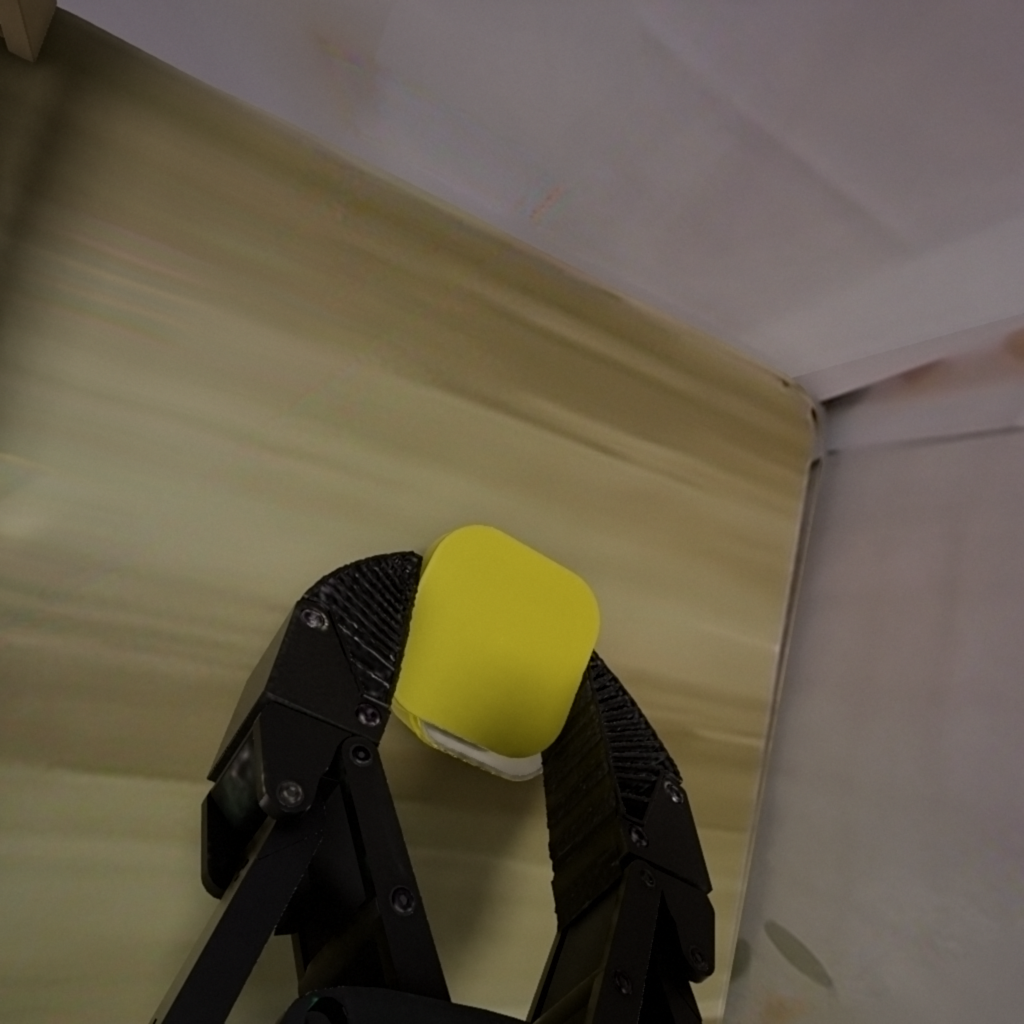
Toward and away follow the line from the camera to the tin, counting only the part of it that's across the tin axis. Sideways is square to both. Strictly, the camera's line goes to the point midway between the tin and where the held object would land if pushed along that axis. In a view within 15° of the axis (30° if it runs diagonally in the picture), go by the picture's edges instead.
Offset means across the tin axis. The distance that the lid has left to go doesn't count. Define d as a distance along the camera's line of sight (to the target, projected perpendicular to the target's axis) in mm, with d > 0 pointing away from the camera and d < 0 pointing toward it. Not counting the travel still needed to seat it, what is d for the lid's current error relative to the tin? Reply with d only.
-21.5
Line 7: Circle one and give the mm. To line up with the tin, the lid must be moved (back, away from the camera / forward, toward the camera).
Back, away from the camera, 21.5 mm
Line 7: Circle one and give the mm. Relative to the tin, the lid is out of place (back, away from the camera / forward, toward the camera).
Forward, toward the camera, 21.5 mm
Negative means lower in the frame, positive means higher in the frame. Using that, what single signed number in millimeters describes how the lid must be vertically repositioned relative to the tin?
-9.9 mm
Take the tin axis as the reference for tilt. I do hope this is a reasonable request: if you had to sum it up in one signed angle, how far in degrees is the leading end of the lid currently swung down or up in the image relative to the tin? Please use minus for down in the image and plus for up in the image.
-6°
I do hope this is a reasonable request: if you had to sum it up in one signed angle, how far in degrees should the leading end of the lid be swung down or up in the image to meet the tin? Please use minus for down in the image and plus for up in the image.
+6°
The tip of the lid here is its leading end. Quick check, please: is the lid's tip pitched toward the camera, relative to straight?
No
